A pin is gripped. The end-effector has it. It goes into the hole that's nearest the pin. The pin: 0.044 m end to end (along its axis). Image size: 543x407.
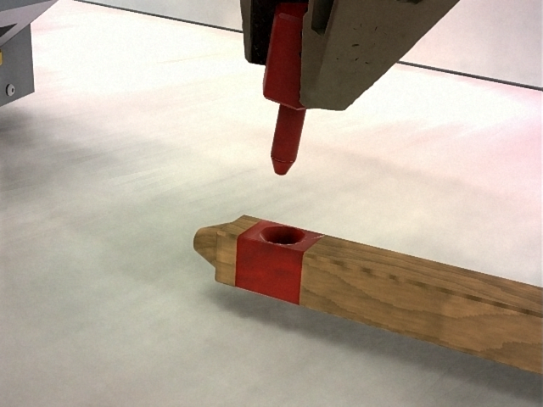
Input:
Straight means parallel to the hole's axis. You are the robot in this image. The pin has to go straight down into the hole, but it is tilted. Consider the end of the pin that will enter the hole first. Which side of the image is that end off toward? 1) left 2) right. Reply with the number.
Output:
1
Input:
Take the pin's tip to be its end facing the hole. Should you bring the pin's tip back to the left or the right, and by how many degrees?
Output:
The right, 7°
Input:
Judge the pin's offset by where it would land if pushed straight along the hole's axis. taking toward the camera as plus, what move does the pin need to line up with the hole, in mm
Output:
-2 mm
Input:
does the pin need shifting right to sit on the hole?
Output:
yes
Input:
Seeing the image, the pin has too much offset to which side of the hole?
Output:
The left
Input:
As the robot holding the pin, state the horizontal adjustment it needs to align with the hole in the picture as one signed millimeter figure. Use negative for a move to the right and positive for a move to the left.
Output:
-2 mm
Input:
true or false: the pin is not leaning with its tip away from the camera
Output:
false
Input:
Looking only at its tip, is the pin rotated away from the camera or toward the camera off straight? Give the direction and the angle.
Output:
Away from the camera, 8°
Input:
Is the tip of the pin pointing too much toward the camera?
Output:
No
